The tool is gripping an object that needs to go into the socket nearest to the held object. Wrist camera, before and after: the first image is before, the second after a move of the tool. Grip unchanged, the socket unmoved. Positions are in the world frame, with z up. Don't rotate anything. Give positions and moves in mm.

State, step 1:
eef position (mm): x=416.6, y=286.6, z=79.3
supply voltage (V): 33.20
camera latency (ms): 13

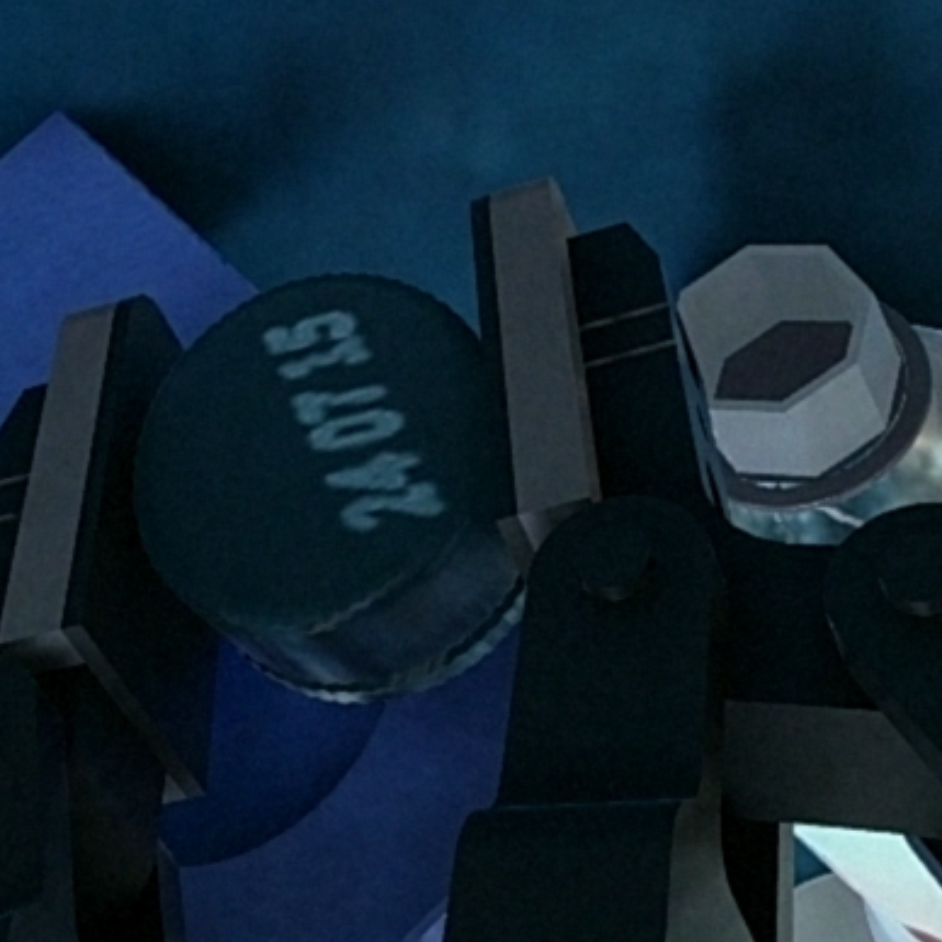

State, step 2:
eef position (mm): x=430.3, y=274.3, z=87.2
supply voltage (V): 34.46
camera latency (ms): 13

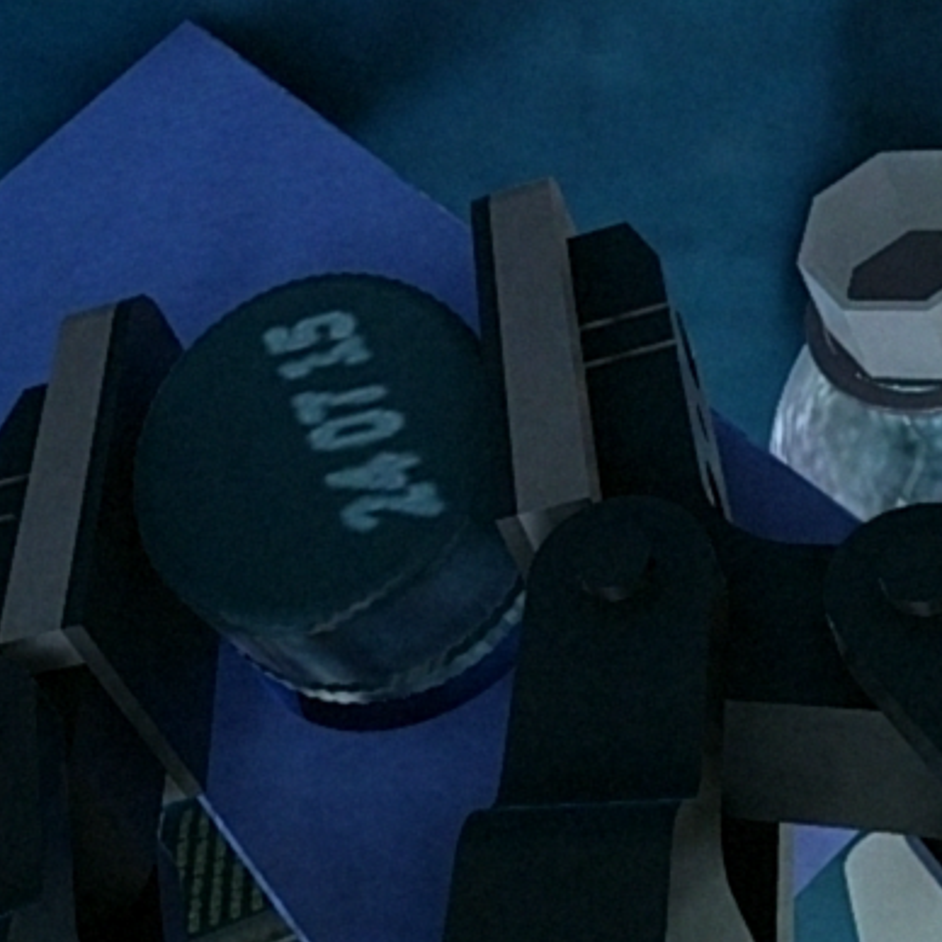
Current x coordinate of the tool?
430.3 mm
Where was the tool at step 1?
x=416.6, y=286.6, z=79.3
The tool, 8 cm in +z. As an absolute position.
x=430.3, y=274.3, z=167.2
